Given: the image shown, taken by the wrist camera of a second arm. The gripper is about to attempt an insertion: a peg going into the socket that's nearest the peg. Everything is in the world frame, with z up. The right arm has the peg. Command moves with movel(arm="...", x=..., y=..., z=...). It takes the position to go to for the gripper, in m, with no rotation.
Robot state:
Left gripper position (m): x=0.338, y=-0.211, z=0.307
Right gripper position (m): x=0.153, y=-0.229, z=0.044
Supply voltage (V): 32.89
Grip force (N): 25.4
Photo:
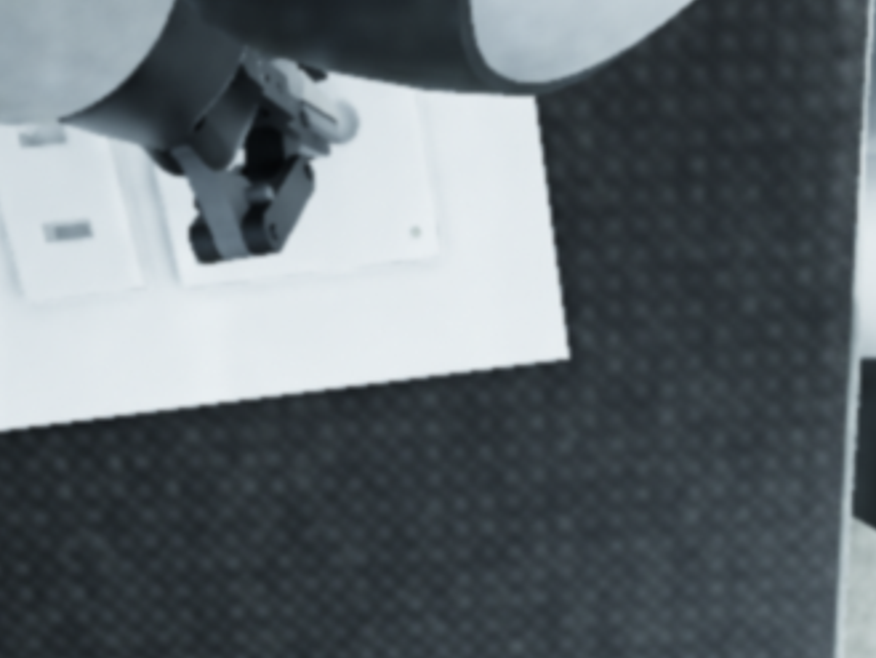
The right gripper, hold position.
movel(arm="right", x=0.153, y=-0.229, z=0.044)
